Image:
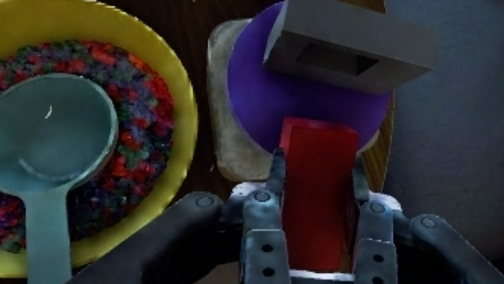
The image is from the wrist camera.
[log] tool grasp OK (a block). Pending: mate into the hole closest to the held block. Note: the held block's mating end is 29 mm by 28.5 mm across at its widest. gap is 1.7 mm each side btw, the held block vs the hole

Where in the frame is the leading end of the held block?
(320, 124)

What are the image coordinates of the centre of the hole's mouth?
(335, 60)

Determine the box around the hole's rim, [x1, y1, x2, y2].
[294, 42, 380, 76]

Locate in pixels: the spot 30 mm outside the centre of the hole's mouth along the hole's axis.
(324, 124)

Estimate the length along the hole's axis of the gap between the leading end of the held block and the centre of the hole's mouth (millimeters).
30

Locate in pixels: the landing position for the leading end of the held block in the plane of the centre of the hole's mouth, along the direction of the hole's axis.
(331, 60)

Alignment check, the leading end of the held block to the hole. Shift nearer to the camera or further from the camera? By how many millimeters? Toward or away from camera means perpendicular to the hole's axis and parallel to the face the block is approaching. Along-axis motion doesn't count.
Hard to tell from this view: somewhere between 5 mm nearer and 5 mm further. A closer look or another angle would help.

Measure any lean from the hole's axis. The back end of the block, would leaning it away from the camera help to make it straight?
No

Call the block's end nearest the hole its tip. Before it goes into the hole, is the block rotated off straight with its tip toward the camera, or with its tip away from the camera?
It's rotated with its tip toward the camera.

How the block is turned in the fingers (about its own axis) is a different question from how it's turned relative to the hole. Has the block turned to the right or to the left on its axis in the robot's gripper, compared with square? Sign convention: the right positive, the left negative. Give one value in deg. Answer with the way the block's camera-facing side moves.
+9

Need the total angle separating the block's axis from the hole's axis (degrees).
16
